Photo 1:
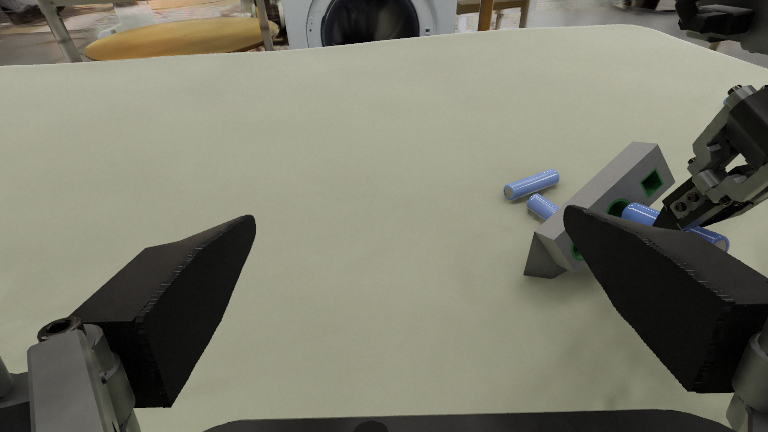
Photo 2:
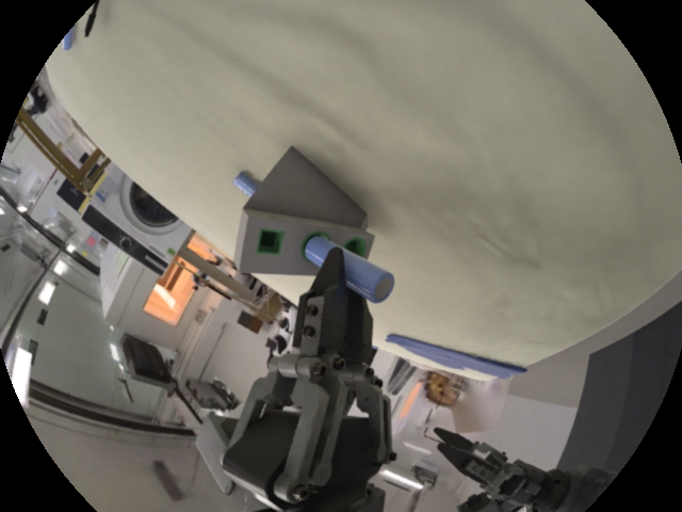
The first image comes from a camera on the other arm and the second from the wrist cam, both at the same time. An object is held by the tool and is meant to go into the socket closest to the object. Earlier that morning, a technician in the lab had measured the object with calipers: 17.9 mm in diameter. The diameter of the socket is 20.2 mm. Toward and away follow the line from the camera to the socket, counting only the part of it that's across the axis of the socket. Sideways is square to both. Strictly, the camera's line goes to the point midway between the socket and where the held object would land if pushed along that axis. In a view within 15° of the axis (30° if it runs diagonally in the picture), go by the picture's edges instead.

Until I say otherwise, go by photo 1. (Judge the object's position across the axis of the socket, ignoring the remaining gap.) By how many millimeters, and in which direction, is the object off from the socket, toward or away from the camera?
3 mm away from the camera
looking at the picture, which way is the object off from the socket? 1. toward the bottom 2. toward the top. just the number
2
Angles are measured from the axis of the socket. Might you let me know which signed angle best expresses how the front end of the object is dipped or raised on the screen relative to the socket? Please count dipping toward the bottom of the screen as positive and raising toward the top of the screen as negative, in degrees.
-6°
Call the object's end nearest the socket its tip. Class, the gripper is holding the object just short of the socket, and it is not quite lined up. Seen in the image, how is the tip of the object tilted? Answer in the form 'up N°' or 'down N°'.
up 6°
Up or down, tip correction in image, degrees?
Down 6°
